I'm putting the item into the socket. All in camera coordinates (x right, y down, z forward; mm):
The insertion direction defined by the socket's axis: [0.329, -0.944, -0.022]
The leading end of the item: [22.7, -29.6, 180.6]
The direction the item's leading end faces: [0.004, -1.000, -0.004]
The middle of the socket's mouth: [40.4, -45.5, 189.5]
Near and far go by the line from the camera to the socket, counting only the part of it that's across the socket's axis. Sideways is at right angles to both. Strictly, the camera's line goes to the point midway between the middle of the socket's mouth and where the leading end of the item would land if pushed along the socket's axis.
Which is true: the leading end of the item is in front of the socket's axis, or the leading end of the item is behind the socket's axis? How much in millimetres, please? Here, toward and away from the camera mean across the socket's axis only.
in front, 10 mm
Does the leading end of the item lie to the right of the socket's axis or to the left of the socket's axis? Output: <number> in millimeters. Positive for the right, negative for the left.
-11
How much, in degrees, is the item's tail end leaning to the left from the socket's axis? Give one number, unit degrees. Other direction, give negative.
-19
